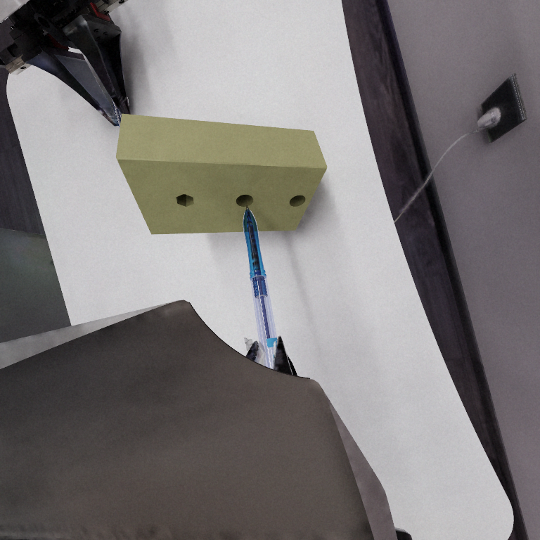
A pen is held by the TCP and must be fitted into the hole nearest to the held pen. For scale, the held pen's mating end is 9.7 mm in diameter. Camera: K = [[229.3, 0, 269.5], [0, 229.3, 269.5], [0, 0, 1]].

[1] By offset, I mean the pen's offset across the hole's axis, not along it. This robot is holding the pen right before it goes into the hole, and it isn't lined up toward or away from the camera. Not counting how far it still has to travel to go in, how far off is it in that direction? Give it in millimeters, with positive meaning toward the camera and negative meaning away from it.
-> +4 mm
